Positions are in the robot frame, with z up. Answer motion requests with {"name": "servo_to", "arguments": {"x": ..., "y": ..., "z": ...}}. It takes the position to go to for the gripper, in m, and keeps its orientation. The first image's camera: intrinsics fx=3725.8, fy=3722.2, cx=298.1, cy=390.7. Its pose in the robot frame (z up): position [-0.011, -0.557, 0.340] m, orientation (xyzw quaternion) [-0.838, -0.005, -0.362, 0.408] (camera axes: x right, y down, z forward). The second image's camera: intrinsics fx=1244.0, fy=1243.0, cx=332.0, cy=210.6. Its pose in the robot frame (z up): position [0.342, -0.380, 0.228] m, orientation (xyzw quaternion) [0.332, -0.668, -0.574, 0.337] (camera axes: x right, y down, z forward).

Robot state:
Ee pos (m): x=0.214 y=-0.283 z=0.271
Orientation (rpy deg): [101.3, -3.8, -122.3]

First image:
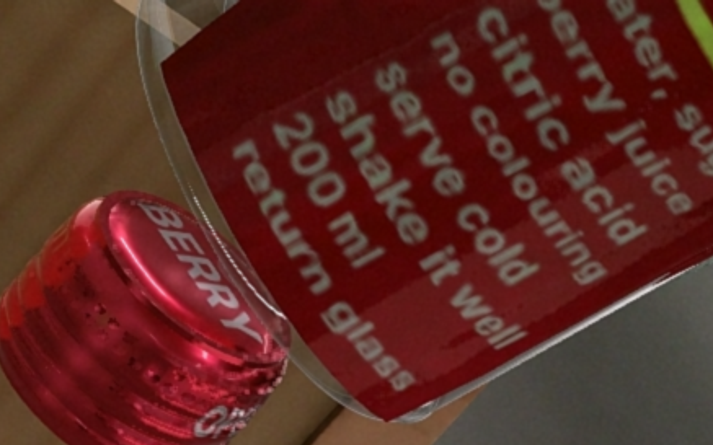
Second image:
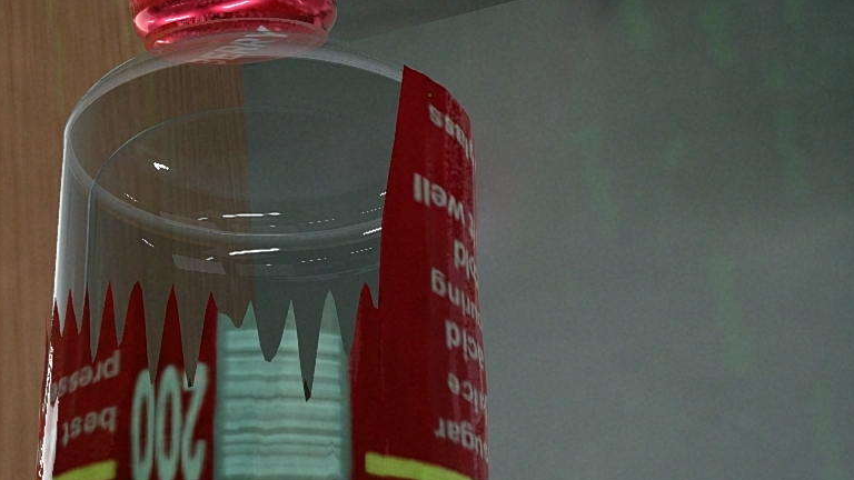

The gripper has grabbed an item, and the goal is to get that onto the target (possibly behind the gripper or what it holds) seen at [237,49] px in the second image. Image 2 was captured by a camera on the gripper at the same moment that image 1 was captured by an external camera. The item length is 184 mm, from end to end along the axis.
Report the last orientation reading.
[101.3, -3.8, -122.3]

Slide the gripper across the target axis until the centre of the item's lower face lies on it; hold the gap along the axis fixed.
{"name": "servo_to", "arguments": {"x": 0.216, "y": -0.280, "z": 0.271}}

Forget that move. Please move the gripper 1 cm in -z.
{"name": "servo_to", "arguments": {"x": 0.214, "y": -0.283, "z": 0.261}}
